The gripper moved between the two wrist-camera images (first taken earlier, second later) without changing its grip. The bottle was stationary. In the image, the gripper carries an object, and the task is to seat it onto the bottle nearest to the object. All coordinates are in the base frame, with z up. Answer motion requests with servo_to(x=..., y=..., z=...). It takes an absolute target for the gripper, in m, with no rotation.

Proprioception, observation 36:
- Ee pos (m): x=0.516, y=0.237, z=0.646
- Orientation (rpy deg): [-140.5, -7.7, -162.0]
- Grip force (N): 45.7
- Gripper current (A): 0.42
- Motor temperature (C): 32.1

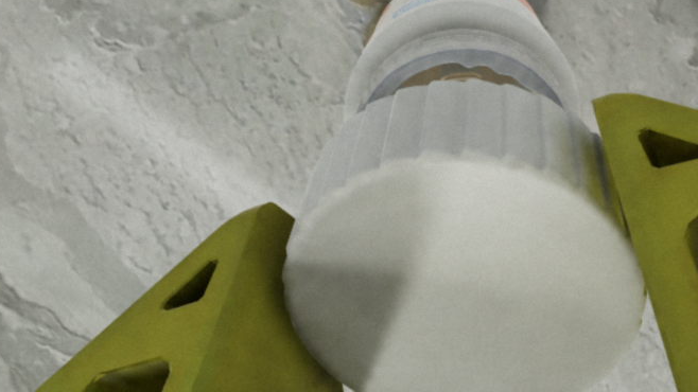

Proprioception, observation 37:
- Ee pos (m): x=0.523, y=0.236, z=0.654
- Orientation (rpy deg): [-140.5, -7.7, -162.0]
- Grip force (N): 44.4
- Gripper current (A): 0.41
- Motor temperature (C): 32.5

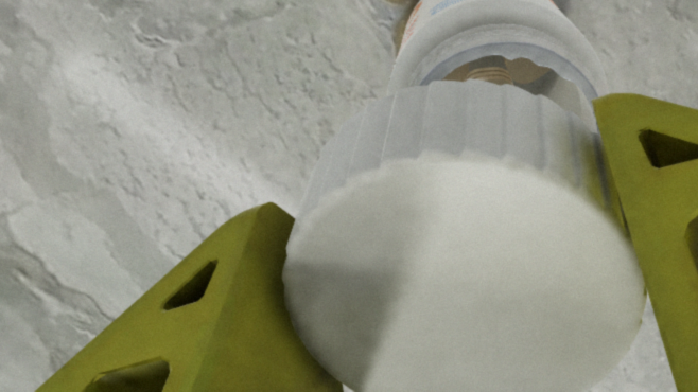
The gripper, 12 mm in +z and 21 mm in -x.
servo_to(x=0.502, y=0.236, z=0.666)
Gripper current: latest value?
0.41 A
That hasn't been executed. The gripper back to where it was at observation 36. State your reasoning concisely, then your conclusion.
Now at x=0.523, y=0.236, z=0.654
Move by x=-0.007, y=0.001, z=-0.008
x: 0.523 - 0.007 = 0.516
y: 0.236 + 0.001 = 0.237
z: 0.654 - 0.008 = 0.646
So: servo_to(x=0.516, y=0.237, z=0.646)
